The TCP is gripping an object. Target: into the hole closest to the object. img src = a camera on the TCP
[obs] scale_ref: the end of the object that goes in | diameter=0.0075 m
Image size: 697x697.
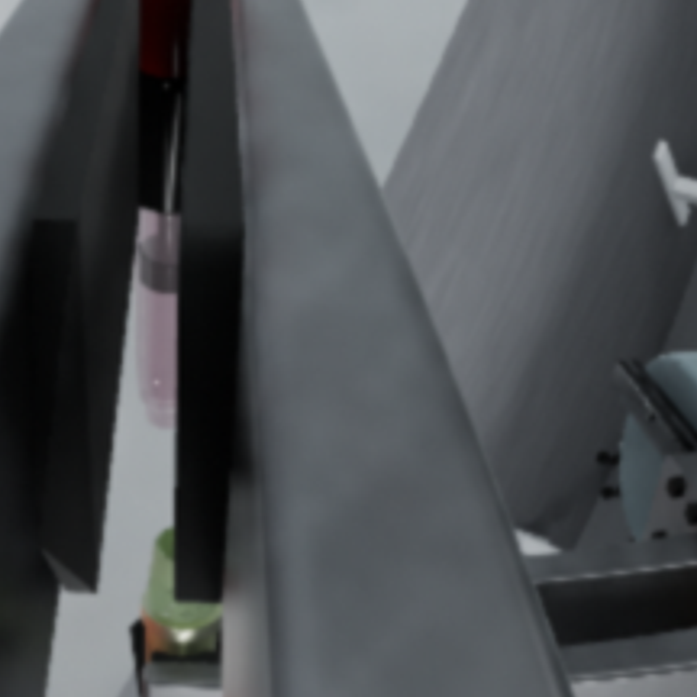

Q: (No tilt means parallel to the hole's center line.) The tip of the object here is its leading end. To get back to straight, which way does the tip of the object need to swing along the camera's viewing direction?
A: Toward the camera
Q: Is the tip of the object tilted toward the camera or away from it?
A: away
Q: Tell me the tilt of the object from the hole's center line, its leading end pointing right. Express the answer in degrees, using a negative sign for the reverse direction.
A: 1.2
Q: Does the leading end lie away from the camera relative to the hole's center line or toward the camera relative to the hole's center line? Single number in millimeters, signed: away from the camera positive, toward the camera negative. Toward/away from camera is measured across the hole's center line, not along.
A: -1
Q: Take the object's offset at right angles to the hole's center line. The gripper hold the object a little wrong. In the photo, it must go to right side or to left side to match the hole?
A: Right side
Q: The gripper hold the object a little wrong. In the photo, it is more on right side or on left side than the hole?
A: Left side
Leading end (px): x=168, y=412
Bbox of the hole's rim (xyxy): [158, 526, 214, 561]
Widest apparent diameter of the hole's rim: 57 px
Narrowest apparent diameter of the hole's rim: 34 px
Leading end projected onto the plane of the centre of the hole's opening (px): x=162, y=549
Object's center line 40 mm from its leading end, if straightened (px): x=183, y=74
